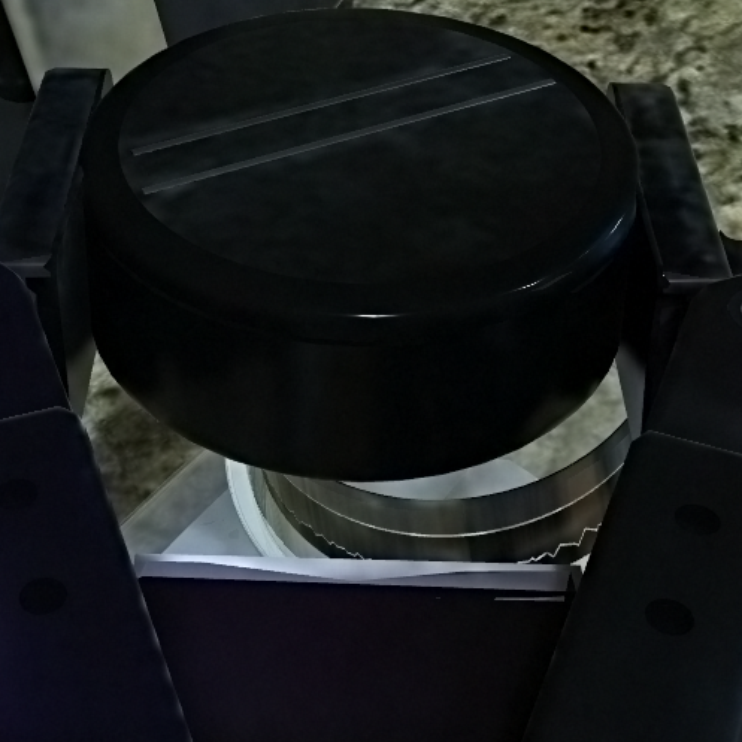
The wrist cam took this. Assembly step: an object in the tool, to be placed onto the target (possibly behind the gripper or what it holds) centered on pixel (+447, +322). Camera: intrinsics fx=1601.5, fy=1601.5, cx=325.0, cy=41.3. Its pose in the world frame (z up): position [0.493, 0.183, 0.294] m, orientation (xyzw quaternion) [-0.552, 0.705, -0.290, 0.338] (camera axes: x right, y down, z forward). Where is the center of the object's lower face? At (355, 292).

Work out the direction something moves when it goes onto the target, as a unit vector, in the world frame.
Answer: [0.00, 0.00, -1.00]

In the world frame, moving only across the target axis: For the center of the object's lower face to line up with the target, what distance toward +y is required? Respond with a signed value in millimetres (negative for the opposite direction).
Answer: -9.2

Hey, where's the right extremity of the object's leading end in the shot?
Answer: (615, 281)

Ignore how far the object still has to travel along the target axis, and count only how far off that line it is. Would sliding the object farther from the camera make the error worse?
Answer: No

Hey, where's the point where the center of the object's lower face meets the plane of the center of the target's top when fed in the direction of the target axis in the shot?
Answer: (369, 358)

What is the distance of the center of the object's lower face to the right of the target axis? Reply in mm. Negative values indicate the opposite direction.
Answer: -9.0

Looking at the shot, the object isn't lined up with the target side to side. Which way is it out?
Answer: Left

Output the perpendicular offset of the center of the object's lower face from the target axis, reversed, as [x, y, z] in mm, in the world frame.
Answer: [2.4, -9.2, 0.0]

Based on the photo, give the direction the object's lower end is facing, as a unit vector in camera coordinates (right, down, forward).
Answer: [-0.01, 0.87, 0.49]

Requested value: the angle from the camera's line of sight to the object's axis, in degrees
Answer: 51.5 deg

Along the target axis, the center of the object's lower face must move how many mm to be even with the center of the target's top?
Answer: 10.3 mm

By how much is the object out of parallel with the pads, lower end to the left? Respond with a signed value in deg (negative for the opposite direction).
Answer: -0.2

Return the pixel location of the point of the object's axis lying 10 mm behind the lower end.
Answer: (357, 213)

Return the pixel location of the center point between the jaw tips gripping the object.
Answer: (357, 129)

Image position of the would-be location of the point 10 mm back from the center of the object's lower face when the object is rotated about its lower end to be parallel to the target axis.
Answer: (340, 223)

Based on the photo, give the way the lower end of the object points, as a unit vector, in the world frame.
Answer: [-0.11, 0.19, -0.98]

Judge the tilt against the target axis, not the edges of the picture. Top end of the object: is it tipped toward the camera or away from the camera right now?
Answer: away

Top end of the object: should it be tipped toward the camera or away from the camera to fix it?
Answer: toward

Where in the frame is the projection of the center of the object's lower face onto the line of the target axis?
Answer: (436, 256)
